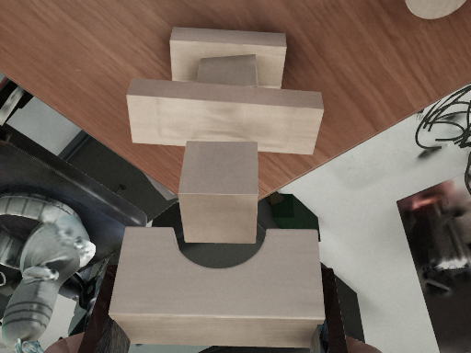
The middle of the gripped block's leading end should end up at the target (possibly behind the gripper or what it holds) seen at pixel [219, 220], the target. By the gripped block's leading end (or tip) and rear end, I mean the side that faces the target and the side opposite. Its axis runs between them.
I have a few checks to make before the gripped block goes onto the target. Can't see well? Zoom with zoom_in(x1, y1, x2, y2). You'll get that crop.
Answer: zoom_in(50, 73, 330, 353)
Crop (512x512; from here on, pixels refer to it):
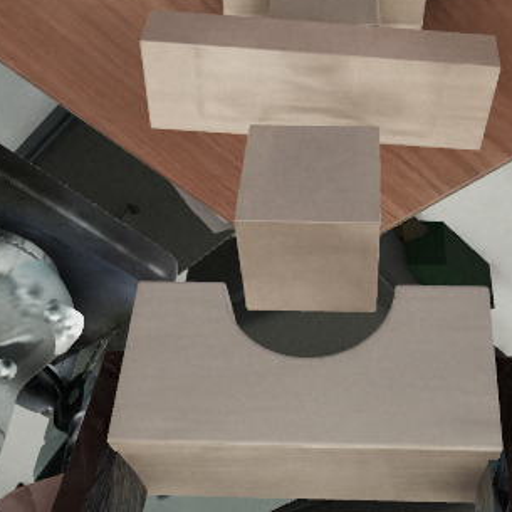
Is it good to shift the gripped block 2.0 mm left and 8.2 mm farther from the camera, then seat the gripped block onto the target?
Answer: No. Swing the gripped block's rear end 9° closer to the camera, pivoting on its leading end. Then make that move, and push it straight on.
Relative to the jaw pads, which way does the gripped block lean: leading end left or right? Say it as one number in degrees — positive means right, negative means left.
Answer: 0
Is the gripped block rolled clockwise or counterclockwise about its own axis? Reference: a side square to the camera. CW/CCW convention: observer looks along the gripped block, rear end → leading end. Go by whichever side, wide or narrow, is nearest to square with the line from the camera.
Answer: Counterclockwise
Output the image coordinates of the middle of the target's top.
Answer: [309, 270]
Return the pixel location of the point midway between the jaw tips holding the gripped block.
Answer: [316, 365]
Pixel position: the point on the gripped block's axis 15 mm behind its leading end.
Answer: [311, 397]
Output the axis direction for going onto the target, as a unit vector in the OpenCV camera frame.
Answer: [0.03, -0.71, 0.70]
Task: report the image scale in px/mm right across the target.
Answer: 4.8
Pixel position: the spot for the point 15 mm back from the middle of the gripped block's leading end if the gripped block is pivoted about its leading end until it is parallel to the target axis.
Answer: [311, 391]
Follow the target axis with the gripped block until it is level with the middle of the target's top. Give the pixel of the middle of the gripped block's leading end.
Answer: [320, 245]
